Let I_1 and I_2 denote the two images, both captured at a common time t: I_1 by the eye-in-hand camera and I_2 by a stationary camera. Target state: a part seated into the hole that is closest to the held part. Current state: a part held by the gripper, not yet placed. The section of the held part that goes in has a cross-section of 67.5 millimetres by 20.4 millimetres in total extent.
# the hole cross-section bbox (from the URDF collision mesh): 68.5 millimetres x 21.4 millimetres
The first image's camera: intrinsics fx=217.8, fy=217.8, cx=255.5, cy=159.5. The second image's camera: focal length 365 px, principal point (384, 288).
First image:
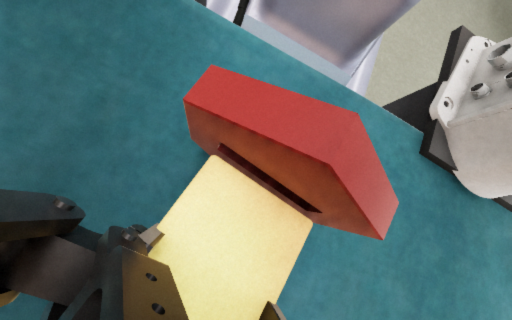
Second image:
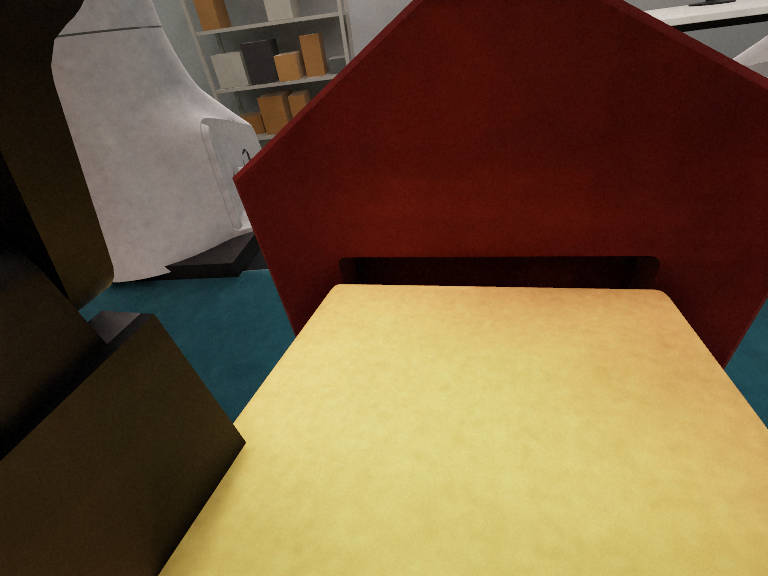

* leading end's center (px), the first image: (260, 190)
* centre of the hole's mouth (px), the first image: (267, 179)
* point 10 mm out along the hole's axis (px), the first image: (258, 194)
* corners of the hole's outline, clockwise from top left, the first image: (219, 141), (324, 213), (306, 210), (217, 149)
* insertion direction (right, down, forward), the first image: [0.53, -0.81, 0.26]
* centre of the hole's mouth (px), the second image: (481, 294)
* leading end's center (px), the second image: (480, 322)
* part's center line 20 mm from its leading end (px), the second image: (478, 387)
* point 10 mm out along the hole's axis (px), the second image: (480, 323)
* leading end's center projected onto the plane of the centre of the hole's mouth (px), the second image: (480, 302)
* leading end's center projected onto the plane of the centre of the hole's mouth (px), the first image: (266, 179)
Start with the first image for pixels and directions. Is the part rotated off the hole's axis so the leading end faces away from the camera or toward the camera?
away
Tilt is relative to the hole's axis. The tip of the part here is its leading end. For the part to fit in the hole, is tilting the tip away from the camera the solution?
No
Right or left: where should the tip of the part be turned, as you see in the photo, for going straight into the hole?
right
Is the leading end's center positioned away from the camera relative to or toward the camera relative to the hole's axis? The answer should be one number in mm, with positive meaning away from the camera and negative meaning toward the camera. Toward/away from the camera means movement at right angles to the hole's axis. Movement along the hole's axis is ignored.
2
